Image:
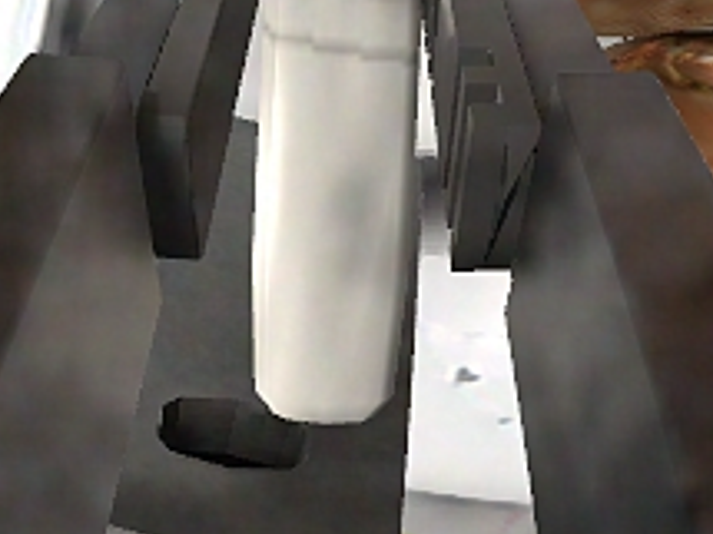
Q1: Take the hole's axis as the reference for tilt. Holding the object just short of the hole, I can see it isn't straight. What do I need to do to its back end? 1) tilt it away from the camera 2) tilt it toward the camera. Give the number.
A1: 2
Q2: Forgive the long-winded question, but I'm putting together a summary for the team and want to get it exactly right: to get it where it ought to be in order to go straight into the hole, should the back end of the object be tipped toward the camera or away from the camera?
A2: Toward
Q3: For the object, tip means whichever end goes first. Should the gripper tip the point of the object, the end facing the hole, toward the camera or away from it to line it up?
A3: Away from it
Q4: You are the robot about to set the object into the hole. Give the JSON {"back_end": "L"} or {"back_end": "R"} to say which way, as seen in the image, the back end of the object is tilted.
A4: {"back_end": "L"}
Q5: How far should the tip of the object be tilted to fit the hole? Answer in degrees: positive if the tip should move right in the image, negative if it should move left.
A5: -11°
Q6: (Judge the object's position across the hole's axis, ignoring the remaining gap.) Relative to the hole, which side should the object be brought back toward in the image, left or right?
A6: Left
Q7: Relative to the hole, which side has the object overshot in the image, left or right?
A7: Right
